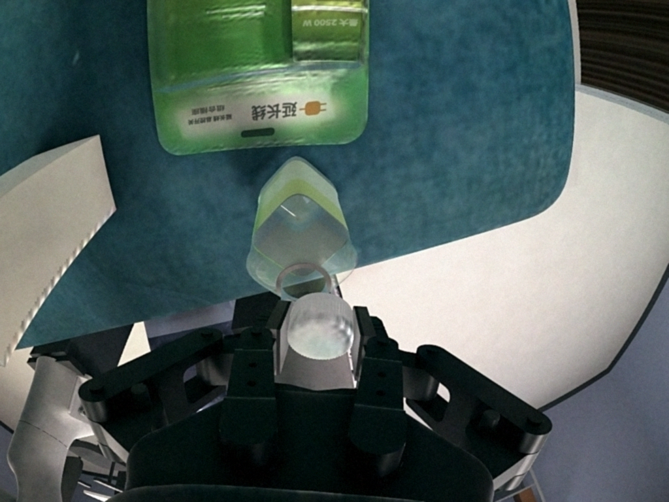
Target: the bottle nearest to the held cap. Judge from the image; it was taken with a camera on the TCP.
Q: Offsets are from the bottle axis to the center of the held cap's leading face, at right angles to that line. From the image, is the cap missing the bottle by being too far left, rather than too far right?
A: No
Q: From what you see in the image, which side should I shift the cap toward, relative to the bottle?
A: The left
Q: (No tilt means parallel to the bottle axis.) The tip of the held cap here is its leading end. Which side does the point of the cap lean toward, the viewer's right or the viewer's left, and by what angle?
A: The viewer's right, 9°
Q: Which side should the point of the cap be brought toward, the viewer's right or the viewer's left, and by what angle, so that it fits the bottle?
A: The viewer's left, 9°
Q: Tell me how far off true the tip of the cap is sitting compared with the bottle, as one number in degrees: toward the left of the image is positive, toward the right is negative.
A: -9°
